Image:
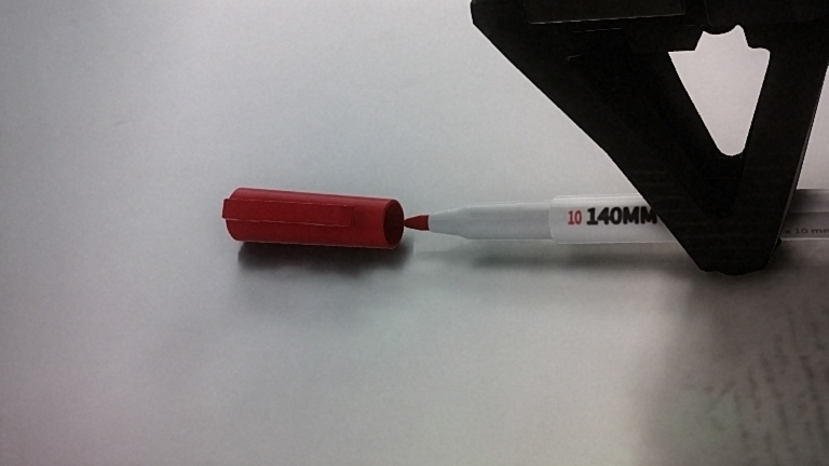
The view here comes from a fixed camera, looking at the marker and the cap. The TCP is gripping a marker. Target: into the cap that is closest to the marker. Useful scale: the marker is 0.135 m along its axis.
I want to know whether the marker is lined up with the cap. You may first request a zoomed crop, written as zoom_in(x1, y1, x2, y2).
zoom_in(350, 120, 560, 330)
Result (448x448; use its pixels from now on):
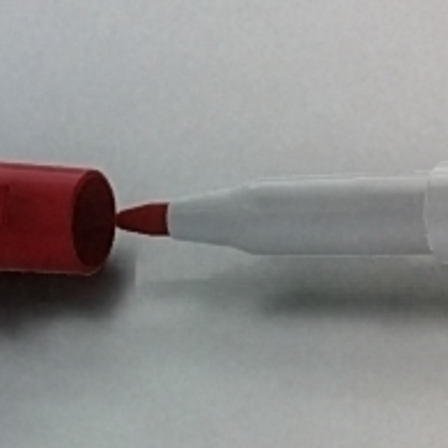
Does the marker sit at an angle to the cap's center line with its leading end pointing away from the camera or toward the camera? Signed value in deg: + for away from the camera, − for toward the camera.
-3
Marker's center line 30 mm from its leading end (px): [391, 214]
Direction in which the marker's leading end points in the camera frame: [-0.92, 0.02, 0.40]
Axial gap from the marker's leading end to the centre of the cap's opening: 3 mm
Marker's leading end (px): [115, 220]
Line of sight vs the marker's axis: 66°
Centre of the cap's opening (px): [93, 221]
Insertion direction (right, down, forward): [-0.89, -0.06, 0.45]
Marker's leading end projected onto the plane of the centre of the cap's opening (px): [92, 218]
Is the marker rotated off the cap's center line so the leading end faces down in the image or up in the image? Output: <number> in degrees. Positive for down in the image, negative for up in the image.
5
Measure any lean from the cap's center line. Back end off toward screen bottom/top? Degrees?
Toward screen top, 5°
